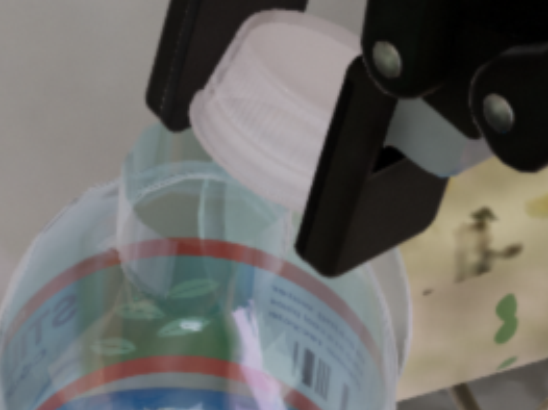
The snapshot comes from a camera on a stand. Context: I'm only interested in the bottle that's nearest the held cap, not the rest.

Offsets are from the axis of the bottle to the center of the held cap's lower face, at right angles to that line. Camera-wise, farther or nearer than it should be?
Nearer
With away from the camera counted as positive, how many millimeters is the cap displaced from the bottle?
-5.4 mm
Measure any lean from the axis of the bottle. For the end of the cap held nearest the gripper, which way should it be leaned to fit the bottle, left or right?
left
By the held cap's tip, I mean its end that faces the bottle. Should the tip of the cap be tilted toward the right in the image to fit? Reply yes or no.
yes
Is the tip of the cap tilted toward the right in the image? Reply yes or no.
no
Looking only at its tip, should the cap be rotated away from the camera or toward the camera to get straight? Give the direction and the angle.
Away from the camera, 23°
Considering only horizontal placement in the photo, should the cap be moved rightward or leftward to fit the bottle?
It should be moved leftward.
